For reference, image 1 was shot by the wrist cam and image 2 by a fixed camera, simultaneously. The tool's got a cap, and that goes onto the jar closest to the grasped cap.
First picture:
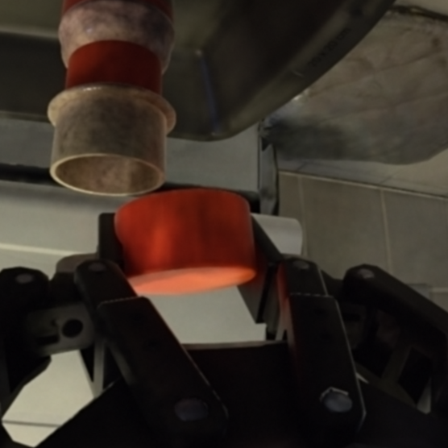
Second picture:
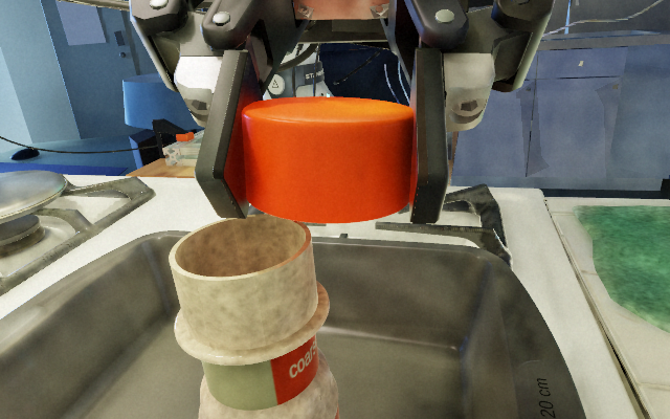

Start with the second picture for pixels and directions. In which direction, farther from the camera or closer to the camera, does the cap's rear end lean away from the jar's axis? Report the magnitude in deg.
1° farther

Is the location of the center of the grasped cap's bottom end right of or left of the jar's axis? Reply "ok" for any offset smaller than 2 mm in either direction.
Right
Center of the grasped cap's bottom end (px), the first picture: (182,213)
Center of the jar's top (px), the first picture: (107,177)
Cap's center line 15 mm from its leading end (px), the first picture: (185,259)
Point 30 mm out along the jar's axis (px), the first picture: (102,266)
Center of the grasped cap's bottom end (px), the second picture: (328,192)
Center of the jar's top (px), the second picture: (241,241)
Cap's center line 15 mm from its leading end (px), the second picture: (329,137)
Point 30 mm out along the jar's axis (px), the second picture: (224,134)
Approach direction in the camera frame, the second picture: [0.07, 0.92, 0.38]
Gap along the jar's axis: 12.2 mm
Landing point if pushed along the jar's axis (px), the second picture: (331,233)
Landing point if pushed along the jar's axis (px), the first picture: (182,178)

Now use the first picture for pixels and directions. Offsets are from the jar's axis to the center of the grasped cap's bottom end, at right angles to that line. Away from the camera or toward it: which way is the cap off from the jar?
toward

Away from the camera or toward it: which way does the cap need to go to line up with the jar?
away
